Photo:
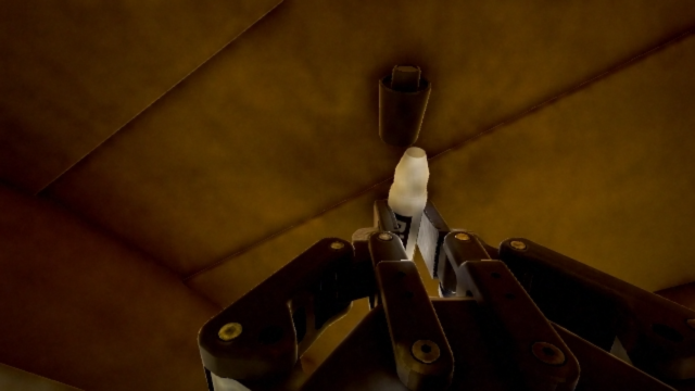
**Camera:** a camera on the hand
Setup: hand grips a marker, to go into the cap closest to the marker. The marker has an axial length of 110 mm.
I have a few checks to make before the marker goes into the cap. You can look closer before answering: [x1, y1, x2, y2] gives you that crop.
[350, 90, 490, 230]
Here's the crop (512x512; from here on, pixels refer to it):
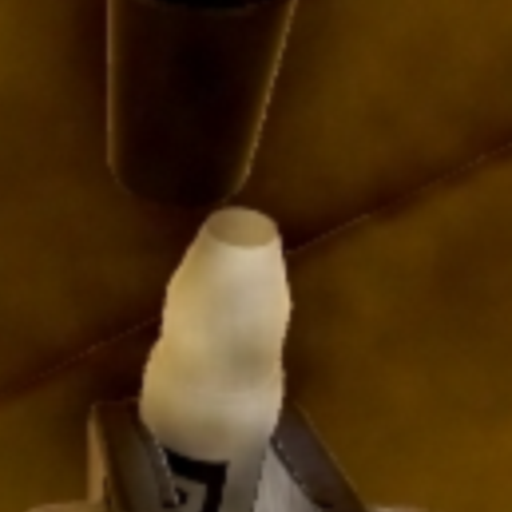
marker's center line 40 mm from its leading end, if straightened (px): [197, 479]
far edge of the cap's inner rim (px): [184, 136]
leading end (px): [241, 227]
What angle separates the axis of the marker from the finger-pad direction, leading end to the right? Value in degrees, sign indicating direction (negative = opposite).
0
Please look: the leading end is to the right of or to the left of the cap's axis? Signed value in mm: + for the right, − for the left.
8
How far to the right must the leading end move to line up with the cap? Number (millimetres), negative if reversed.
-8
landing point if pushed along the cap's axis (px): [248, 186]
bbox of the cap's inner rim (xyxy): [111, 136, 244, 204]
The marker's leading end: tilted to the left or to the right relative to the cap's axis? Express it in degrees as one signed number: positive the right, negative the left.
0
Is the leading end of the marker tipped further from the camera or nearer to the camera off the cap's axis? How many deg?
0°
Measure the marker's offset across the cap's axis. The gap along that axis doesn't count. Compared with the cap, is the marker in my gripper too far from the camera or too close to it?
It's too close to the camera.
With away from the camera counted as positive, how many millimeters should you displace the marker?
2 mm
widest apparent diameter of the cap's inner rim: 133 px
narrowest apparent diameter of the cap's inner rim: 68 px
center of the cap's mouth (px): [177, 169]
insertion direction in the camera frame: [0.01, -0.76, -0.65]
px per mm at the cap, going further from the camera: 4.6
